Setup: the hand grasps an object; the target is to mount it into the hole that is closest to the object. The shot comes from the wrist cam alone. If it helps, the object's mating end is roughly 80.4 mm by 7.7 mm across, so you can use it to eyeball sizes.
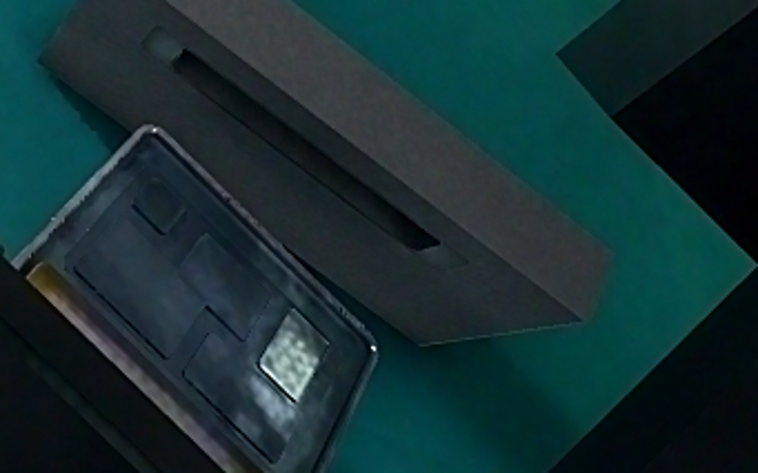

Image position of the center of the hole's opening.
(304, 154)
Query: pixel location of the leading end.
(260, 237)
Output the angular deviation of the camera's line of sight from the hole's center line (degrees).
59
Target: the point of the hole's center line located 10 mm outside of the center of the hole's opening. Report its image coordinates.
(288, 183)
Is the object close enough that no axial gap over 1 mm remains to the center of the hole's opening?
No
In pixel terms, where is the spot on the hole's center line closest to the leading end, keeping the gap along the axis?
(259, 236)
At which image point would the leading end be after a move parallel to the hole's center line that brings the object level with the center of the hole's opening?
(305, 155)
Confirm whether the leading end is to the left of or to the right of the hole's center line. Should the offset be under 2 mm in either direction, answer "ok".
ok
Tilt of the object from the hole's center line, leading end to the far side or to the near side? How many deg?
19° to the far side
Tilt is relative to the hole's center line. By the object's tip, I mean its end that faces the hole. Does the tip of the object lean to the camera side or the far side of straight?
It leans to the far side, by 19°.
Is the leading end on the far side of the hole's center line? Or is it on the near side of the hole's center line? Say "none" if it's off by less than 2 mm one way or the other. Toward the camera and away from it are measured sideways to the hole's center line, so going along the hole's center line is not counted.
none
